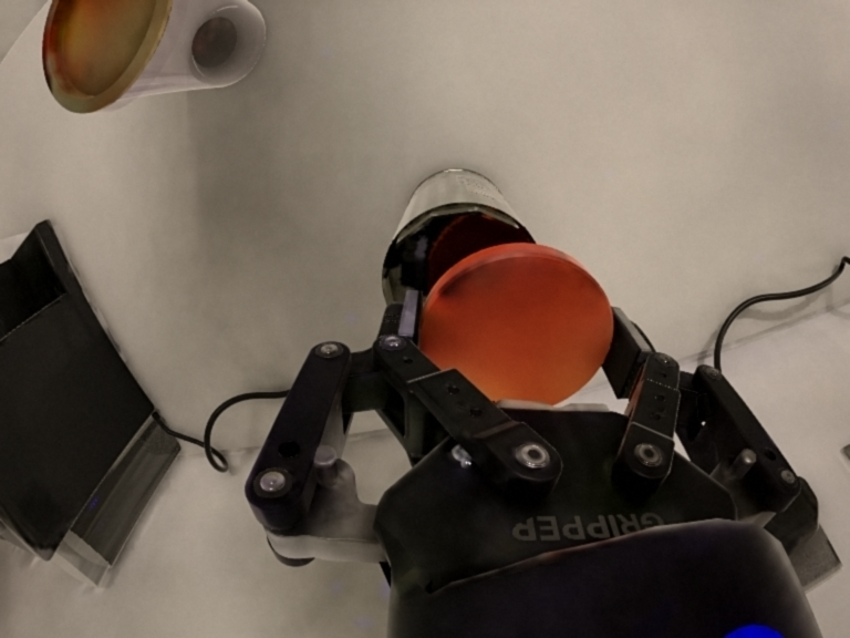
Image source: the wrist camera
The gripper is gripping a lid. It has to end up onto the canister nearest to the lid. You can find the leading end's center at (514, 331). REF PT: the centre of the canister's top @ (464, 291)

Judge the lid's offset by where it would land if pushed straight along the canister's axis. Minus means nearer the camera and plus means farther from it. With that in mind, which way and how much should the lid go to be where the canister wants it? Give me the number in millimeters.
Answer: -14 mm

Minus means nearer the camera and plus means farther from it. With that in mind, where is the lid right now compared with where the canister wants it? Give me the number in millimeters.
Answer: +14 mm

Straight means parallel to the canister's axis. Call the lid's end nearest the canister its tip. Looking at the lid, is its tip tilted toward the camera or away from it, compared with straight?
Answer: toward
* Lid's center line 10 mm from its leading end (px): (518, 347)
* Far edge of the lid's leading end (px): (524, 397)
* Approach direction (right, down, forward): [0.05, -0.47, 0.88]
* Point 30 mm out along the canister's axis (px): (467, 326)
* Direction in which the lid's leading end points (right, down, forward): [0.05, -0.55, 0.84]
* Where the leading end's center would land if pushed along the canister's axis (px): (509, 313)
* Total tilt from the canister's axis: 5°
